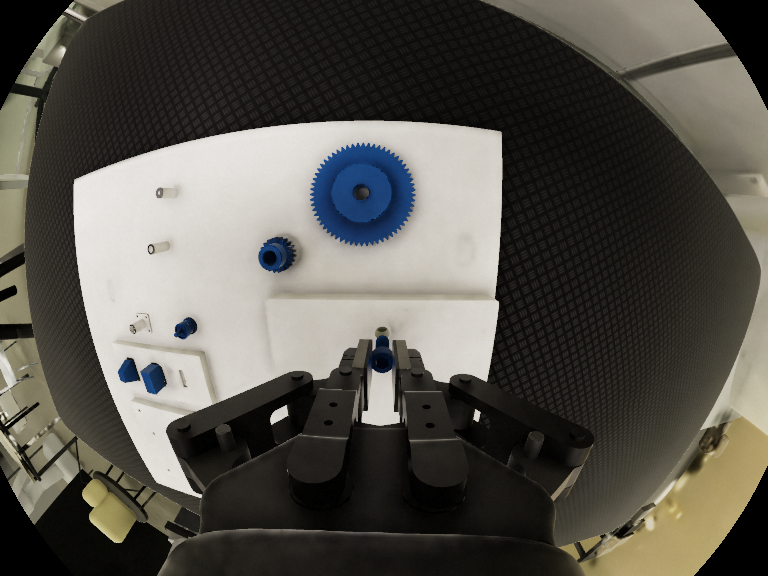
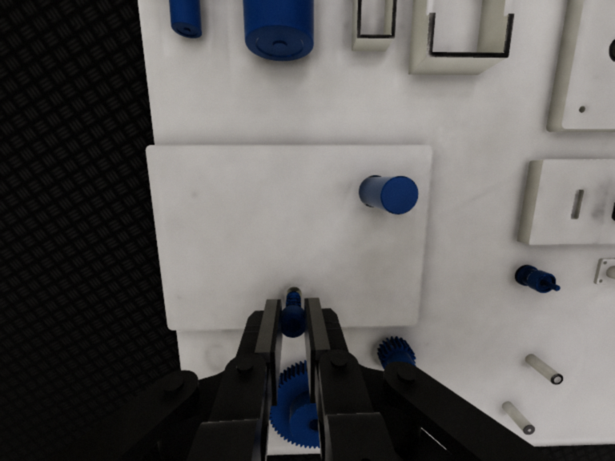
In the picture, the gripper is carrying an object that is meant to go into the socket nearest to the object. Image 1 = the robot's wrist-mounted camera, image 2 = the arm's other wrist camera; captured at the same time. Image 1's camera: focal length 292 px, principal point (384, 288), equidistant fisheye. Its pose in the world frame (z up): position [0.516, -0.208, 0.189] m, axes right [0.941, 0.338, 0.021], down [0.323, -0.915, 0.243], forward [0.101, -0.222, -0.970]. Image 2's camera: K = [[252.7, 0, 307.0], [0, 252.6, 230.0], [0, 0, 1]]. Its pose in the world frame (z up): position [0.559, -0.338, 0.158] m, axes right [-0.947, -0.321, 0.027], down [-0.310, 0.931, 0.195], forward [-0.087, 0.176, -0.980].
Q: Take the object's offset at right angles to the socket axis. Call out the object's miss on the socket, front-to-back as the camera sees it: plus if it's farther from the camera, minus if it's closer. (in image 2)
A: -1.6 mm

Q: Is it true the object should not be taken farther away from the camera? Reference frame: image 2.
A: No

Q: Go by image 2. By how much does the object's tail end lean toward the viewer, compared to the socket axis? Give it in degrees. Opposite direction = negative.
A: 0.4

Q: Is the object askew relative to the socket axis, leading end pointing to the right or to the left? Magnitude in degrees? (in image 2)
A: Left, 1.1 degrees

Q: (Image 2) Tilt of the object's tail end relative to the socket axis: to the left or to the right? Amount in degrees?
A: Right, 1.1 degrees
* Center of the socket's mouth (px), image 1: (382, 333)
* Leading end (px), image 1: (382, 340)
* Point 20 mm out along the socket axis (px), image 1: (382, 347)
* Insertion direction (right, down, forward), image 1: [-0.02, -0.24, 0.97]
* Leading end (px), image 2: (293, 297)
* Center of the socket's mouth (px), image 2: (294, 294)
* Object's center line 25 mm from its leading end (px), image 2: (293, 322)
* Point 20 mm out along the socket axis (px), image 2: (293, 311)
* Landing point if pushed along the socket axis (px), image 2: (293, 291)
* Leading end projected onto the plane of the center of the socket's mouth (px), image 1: (382, 335)
